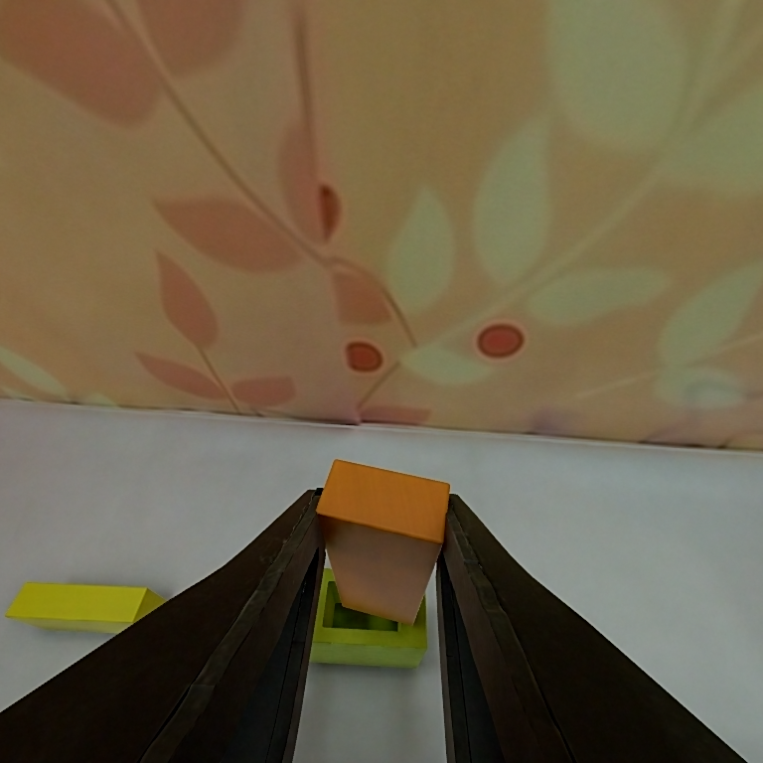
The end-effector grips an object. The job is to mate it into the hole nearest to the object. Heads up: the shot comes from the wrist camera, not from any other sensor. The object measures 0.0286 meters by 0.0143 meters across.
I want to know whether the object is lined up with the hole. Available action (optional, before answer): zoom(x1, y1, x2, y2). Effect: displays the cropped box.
zoom(230, 420, 480, 670)
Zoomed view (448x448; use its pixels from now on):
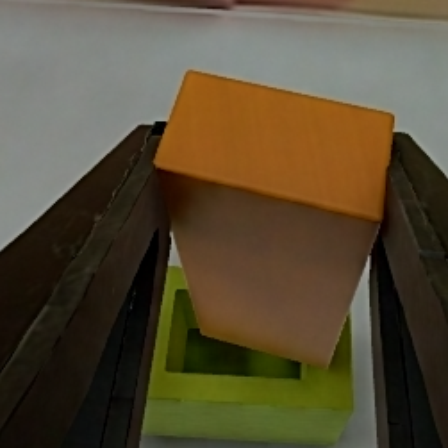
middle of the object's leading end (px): x=270, y=316
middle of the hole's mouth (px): x=238, y=332
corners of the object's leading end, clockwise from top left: x=218, y=267, x=338, y=298, x=327, y=370, x=199, y=335
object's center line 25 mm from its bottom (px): x=271, y=284
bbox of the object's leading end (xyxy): [199, 267, 338, 370]
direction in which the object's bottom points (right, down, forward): [-0.01, 0.68, 0.73]
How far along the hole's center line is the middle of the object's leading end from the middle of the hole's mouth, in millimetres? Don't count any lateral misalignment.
Can't tell exactly from nearly end-on: about 0 to 5 mm. A side view would settle it.
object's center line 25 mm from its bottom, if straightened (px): x=271, y=281
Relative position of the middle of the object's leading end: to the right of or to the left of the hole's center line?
right
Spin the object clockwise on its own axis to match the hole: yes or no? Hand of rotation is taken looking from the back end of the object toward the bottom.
no
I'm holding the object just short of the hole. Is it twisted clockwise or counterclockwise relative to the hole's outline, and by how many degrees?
Clockwise, 10.5 degrees.
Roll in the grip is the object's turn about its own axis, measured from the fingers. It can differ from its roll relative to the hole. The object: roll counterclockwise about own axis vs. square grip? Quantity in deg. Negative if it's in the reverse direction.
-10.2
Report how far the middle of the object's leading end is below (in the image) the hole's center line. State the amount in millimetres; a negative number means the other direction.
-2.6
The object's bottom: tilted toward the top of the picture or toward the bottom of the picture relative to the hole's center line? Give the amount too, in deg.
1.1 degrees up
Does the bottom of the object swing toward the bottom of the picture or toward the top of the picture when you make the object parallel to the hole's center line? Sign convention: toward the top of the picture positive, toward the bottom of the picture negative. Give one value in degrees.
-1.1
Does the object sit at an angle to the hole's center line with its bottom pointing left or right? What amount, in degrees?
0.1 degrees left
